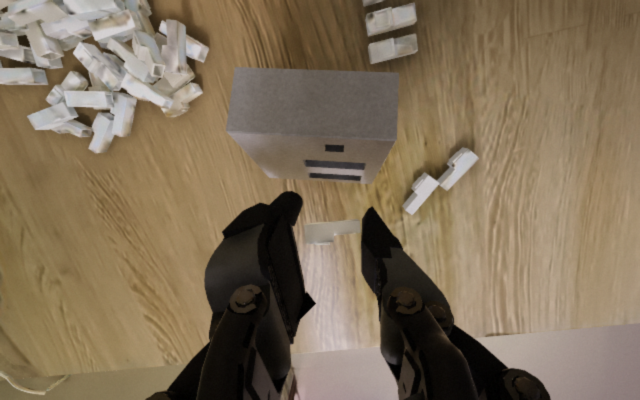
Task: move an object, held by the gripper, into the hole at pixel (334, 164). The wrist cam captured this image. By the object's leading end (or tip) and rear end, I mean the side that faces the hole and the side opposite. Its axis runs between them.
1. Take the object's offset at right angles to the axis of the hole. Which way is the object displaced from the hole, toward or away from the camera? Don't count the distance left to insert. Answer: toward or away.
away
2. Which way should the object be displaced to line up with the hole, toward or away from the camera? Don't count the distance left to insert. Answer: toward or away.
toward
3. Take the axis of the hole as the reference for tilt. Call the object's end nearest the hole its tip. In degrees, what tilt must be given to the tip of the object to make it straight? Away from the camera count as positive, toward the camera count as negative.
+9°
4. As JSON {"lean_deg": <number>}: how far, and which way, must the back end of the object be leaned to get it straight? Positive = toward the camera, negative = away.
{"lean_deg": 9}
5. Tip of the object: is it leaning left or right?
Left.
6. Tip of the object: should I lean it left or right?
Right.
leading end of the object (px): [331, 221]
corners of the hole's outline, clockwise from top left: [302, 159], [366, 163], [364, 170], [305, 166]
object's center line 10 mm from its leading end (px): [333, 242]
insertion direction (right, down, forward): [0.08, -0.98, 0.17]
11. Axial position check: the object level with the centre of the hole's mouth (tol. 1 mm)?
no
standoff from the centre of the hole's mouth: 23 mm
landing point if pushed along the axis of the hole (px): [335, 174]
